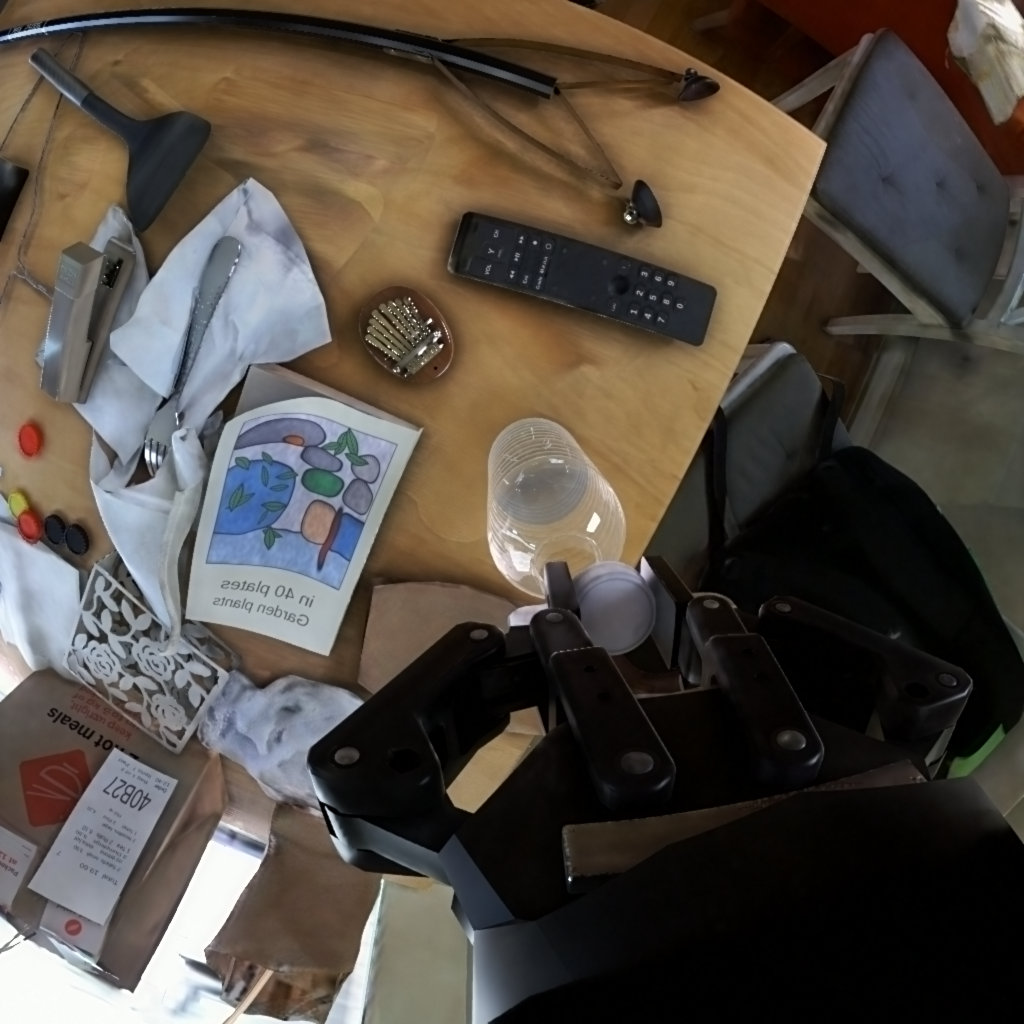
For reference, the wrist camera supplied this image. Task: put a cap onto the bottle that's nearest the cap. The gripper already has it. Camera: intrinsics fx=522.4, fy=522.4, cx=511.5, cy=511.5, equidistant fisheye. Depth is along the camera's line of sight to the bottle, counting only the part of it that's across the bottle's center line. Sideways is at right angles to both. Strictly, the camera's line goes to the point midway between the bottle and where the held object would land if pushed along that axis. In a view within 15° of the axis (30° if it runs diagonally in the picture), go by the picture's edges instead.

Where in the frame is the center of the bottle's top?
[567, 566]

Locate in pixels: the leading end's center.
[606, 603]

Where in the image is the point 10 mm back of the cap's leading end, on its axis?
[612, 614]

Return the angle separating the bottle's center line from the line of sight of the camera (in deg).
25.7 degrees

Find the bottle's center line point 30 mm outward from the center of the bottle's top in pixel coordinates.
[579, 603]

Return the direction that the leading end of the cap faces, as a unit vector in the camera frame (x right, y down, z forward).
[-0.01, -0.15, 0.99]

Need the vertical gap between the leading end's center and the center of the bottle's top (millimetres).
36 mm

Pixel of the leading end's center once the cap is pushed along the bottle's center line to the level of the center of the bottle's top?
[588, 559]

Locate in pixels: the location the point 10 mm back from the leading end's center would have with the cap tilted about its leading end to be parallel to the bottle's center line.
[613, 619]

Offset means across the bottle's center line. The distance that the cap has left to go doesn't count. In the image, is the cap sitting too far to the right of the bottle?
Yes

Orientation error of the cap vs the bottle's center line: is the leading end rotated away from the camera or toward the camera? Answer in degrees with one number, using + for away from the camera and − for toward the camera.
9.7
